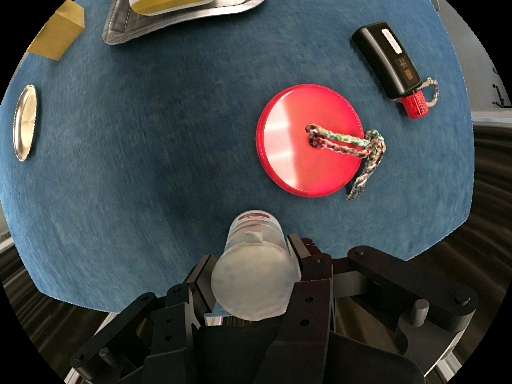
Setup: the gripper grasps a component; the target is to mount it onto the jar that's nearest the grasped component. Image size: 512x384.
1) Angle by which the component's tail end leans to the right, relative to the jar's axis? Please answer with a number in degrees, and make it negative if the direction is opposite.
-3
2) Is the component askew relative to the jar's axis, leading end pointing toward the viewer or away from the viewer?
away
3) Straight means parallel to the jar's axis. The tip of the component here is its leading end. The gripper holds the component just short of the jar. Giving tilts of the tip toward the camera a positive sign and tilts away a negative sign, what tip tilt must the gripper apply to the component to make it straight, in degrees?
+14°
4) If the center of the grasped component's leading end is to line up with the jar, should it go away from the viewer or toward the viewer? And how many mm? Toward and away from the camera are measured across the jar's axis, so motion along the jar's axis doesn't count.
away, 0.9 mm
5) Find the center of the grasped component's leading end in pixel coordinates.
x=256, y=279
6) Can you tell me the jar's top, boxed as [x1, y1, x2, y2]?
[223, 230, 289, 283]
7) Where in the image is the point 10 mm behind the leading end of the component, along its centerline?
x=255, y=287
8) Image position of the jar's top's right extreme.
x=289, y=258
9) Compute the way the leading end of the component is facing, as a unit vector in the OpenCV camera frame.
[0.04, 0.00, 1.00]
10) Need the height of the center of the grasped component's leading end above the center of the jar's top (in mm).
23.9 mm
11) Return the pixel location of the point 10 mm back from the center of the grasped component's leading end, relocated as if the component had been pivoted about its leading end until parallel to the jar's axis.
x=256, y=290
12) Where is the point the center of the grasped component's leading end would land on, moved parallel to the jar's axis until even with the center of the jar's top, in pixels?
x=255, y=258
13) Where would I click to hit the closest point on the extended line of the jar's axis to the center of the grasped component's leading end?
x=256, y=280
